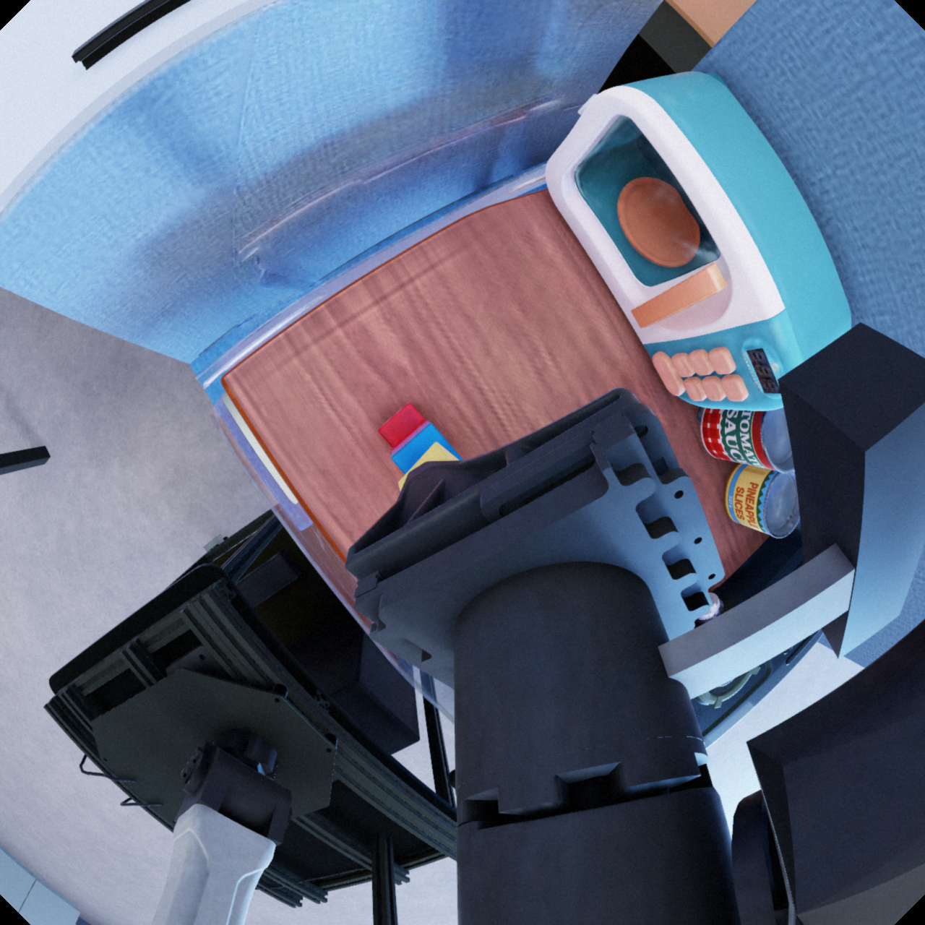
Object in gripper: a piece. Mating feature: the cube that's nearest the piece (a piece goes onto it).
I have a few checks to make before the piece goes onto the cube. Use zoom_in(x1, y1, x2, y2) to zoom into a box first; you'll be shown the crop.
zoom_in(350, 390, 520, 560)
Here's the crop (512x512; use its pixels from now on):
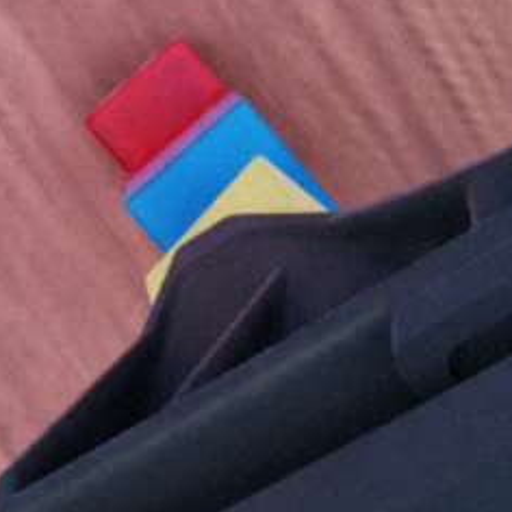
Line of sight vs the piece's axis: 28 degrees

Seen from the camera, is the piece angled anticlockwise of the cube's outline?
Yes

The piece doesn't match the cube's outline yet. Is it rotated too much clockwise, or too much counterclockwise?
It's rotated too much counterclockwise.

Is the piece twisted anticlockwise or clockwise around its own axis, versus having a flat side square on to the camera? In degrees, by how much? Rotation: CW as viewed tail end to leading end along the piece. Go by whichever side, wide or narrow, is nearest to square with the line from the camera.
22 degrees anticlockwise
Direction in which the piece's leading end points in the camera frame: [-0.27, -0.38, 0.89]
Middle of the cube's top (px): (236, 212)
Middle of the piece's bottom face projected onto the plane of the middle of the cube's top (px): (259, 256)

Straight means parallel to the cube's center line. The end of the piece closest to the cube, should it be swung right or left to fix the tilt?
It should be swung right.

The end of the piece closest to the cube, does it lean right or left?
It leans left.

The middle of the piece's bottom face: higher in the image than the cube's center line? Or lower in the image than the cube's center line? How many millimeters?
7.8 mm lower

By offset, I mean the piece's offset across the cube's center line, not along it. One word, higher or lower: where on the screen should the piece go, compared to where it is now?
higher
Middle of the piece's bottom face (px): (265, 266)
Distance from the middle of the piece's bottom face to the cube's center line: 8.8 mm
